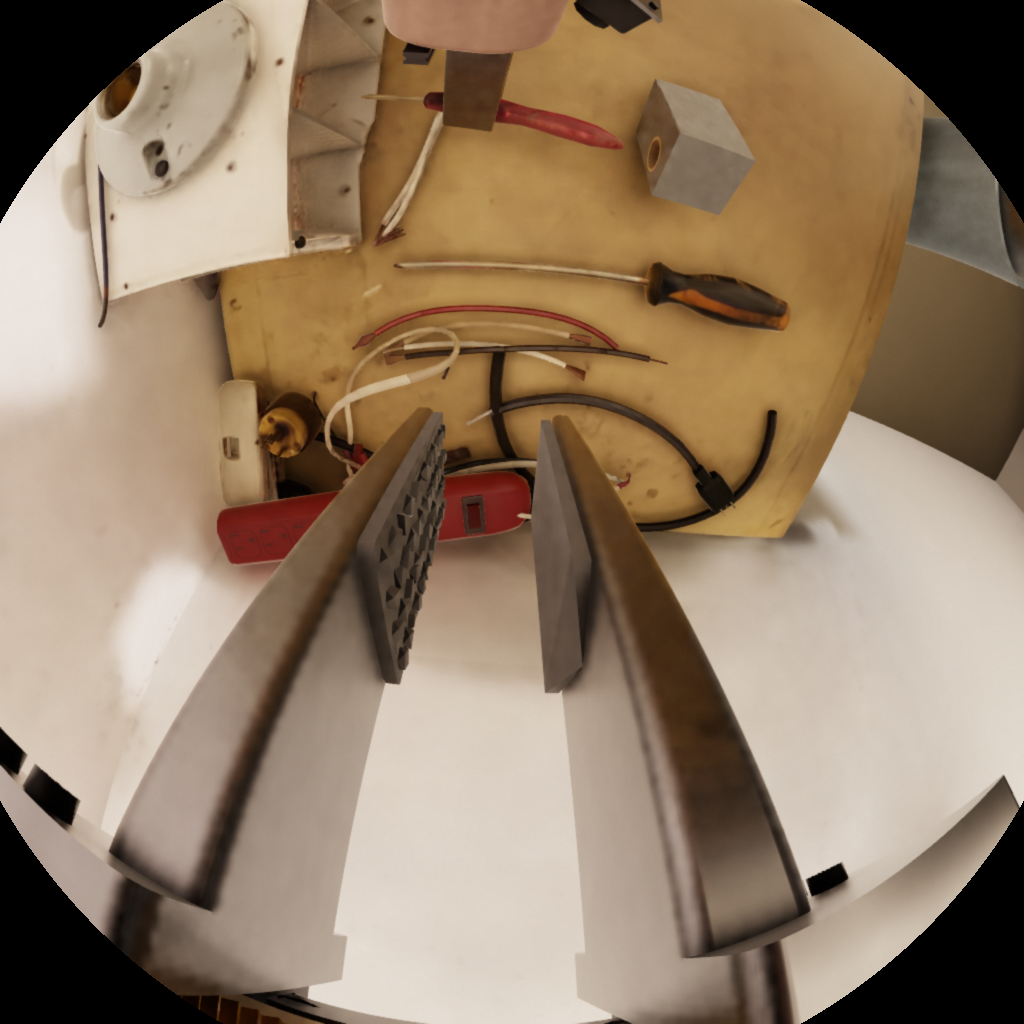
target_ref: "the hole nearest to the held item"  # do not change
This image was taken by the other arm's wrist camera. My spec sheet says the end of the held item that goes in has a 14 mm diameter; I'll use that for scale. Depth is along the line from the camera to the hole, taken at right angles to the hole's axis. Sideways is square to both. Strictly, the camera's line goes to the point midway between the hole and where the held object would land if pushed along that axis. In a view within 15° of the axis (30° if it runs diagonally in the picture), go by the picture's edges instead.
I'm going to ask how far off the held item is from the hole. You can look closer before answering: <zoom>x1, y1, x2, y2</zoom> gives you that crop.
<zoom>510, 70, 700, 260</zoom>
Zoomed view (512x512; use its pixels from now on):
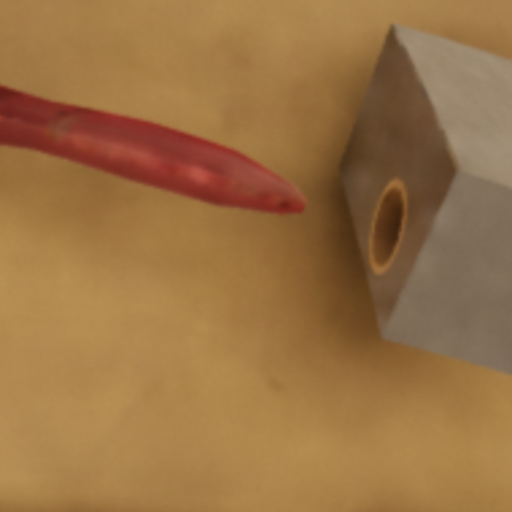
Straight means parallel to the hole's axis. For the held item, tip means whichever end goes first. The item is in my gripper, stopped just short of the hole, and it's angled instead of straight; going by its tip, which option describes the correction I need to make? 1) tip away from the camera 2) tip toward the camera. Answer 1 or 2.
2
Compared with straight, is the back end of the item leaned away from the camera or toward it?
Toward the camera
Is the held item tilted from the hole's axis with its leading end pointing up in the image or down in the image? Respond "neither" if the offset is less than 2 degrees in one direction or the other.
down
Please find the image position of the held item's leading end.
(302, 205)
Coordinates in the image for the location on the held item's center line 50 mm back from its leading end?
(66, 131)
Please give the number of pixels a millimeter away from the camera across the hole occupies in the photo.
1.4
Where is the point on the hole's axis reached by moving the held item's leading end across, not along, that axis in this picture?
(303, 206)
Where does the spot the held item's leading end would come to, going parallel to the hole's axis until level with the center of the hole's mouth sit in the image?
(387, 225)
